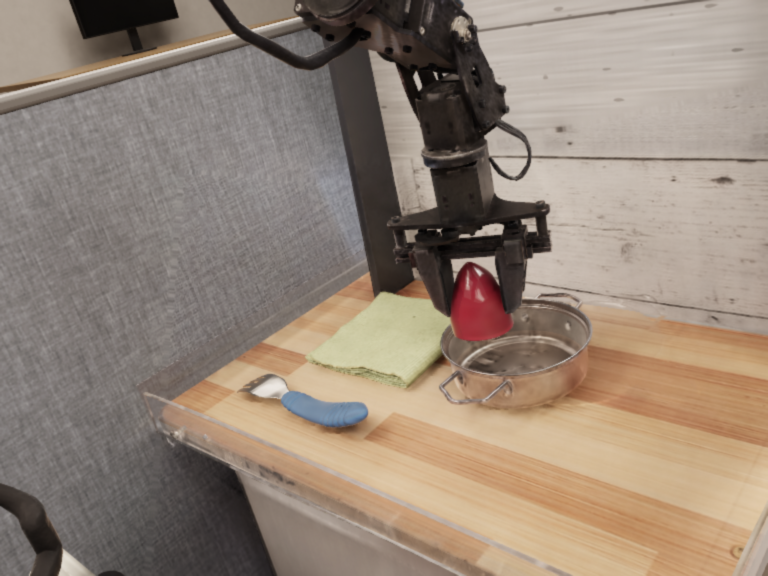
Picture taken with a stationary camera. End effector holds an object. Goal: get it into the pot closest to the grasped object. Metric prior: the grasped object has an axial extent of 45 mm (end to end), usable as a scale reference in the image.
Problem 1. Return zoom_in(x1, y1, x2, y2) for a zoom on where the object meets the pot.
zoom_in(300, 210, 620, 530)
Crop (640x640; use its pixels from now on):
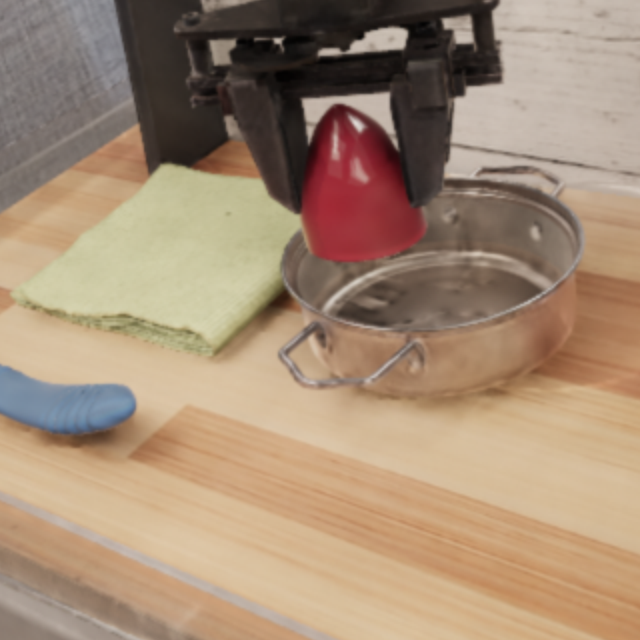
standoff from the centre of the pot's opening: 2.4 mm

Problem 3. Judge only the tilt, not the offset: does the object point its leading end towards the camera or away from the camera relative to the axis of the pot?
towards

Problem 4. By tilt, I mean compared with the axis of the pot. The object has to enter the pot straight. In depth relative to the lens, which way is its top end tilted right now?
Away from the lens
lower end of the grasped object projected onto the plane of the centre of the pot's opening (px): [366, 241]
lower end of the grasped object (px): [365, 235]
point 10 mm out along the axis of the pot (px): [423, 220]

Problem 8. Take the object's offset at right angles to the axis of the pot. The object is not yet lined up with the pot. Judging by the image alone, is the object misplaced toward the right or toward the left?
Toward the left

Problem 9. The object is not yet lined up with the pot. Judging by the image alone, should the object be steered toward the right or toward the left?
Toward the right
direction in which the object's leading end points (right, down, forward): [0.19, 0.92, 0.34]
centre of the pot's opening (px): [427, 247]

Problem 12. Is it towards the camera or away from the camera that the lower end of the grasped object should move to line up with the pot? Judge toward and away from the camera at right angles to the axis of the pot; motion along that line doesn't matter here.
towards
